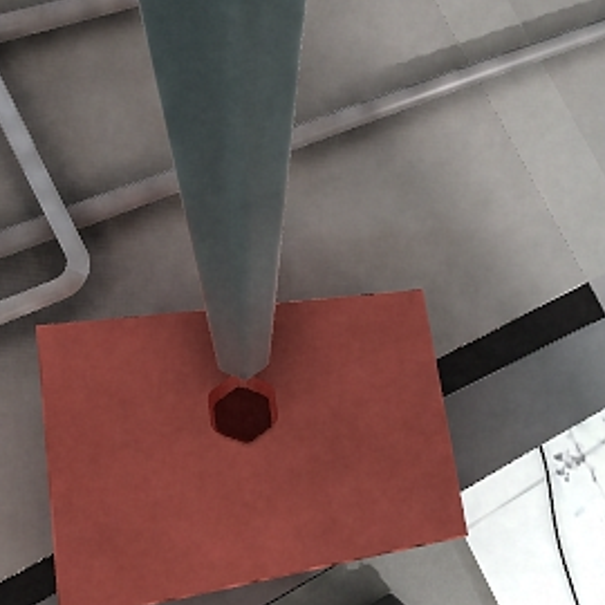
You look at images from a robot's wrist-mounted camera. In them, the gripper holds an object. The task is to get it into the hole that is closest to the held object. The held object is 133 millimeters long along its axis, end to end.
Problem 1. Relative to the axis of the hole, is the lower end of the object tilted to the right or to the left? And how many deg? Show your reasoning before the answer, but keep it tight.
Lower end at (242, 354)
50 mm back along its center line: (228, 107)
If it were straight, that would be at (243, 196)
The difference has a component of 18.6 px to the left
At about 16.27 px/mm, that's 18.6 / 16.27 = 1.1 mm
Its top leans asin(1.1 / 50) = 1° that way, so its lower end points to the right
=> Right, 1°
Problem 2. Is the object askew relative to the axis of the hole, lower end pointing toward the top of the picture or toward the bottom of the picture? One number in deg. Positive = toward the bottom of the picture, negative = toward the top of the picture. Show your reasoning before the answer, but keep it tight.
Lower end at (242, 354)
50 mm back along its center line: (228, 107)
If it were straight, that would be at (243, 196)
The difference has a component of 90.5 px toward the top of the picture
At about 14.43 px/mm, that's 90.5 / 14.43 = 6.3 mm
Its top leans asin(6.3 / 50) = 7° that way, so its lower end points toward the bottom of the picture
=> 7
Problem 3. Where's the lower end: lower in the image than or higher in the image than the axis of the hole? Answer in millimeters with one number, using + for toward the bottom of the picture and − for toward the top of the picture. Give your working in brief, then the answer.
Lower end at (242, 354), hole at (243, 407)
Gap along the axis ≈ 4.6 mm
Pushed straight in, it lands at (242, 359)
Its miss has a component of 47.8 px toward the top of the picture
Scale that way ≈ 6.0 px/mm
Offset = 47.8 / 6.0 = 8.0 mm
=> -8.0
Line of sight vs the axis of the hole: 5°
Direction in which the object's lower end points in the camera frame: [-0.18, 0.29, 0.94]
